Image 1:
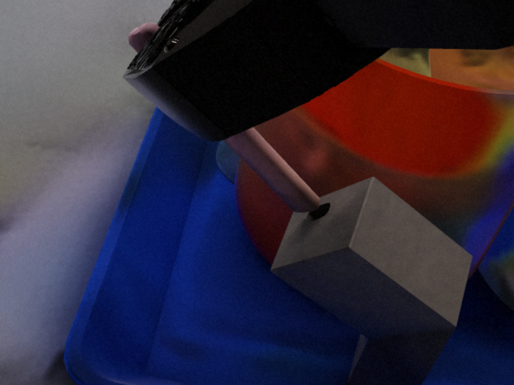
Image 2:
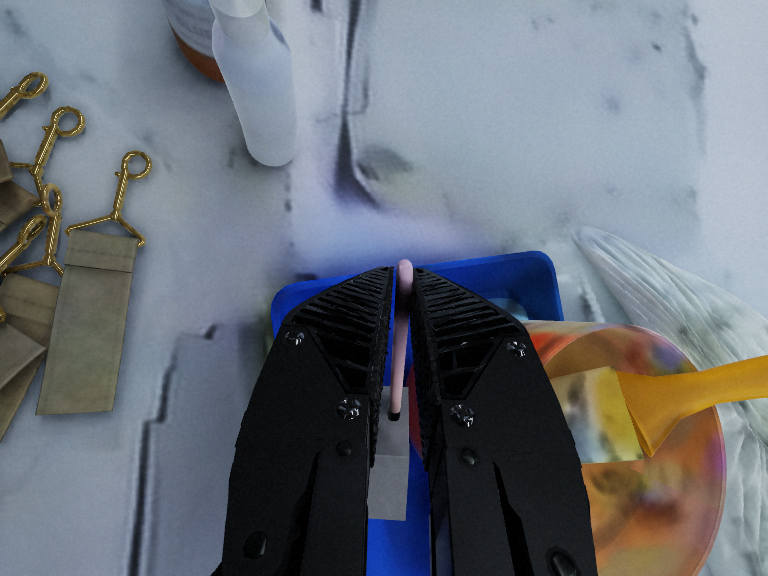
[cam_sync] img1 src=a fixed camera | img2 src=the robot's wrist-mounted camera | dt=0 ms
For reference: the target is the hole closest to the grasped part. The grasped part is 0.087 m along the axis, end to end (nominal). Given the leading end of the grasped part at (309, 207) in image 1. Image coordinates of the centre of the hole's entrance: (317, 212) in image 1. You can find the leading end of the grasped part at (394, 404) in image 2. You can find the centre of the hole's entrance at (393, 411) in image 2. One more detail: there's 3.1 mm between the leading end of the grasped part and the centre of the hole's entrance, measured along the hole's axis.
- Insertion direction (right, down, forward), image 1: [0.75, 0.55, 0.36]
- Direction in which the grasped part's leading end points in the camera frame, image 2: [-0.02, 0.78, 0.63]
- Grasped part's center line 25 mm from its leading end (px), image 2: (397, 375)
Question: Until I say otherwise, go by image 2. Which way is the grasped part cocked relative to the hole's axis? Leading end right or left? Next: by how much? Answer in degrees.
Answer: 1° left
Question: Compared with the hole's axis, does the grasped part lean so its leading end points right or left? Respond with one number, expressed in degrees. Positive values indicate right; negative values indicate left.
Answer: -1
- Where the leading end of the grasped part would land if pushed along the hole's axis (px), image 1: (315, 212)
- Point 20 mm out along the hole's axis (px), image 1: (275, 180)
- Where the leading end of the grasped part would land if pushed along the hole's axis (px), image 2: (394, 408)
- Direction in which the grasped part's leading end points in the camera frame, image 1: [0.61, 0.61, 0.50]
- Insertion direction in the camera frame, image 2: [0.00, 0.89, 0.46]
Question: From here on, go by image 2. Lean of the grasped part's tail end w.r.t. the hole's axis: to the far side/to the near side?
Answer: Near side
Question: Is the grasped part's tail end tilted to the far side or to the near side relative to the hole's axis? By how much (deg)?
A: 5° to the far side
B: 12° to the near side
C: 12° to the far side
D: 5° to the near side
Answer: B
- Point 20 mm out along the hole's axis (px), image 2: (394, 381)
